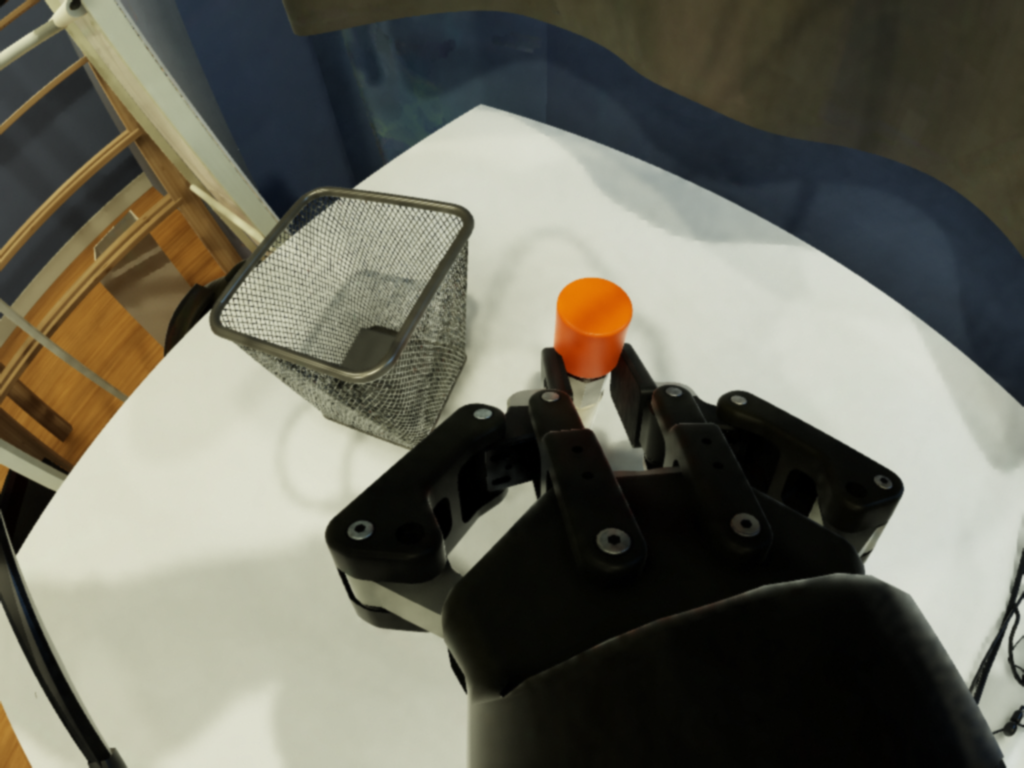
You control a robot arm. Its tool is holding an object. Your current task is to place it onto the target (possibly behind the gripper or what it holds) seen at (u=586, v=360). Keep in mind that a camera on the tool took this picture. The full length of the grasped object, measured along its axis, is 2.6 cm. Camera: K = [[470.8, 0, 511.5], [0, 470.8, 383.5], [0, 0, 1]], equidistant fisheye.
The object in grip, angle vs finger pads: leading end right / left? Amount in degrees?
1° right

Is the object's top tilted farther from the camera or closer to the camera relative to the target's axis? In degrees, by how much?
1° farther

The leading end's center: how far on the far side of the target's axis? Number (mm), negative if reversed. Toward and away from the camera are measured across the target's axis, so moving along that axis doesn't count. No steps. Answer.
1.7

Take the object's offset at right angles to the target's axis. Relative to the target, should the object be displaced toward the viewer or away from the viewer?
Toward the viewer
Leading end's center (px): (586, 350)
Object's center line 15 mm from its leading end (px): (591, 325)
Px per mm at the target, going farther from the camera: 2.3
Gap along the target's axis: 3.7 mm
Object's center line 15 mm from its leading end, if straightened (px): (591, 326)
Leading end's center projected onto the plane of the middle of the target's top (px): (585, 355)
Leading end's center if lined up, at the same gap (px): (587, 354)
